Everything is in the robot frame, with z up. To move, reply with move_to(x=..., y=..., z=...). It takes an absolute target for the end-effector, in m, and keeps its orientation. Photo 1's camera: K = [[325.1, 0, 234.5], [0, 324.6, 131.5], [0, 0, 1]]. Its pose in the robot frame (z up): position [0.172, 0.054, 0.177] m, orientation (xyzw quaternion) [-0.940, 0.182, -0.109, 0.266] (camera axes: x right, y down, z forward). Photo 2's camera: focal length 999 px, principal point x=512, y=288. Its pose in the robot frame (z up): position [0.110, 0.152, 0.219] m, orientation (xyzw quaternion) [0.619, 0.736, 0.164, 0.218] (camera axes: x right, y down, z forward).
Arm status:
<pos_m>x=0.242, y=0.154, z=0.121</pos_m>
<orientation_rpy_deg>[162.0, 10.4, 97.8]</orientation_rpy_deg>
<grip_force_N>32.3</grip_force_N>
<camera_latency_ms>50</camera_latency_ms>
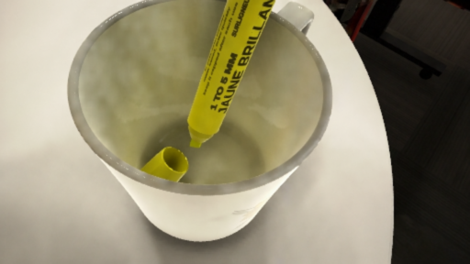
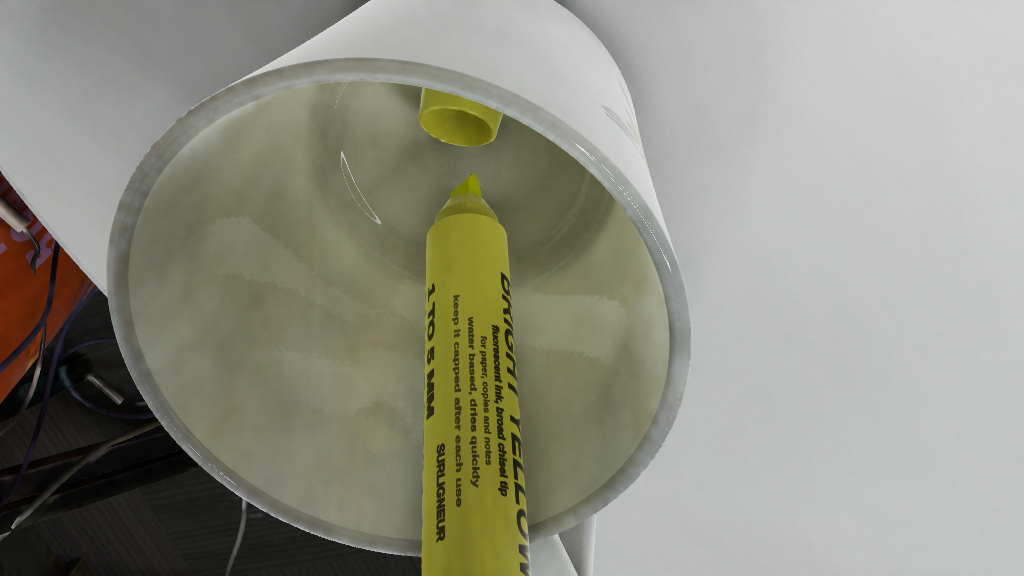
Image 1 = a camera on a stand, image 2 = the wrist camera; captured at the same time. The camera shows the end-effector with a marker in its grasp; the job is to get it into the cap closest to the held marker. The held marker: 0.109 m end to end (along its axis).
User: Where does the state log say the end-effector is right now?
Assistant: x=0.242, y=0.154, z=0.121
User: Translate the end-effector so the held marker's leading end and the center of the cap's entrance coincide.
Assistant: move_to(x=0.231, y=0.151, z=0.121)
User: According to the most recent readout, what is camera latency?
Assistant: 50 ms
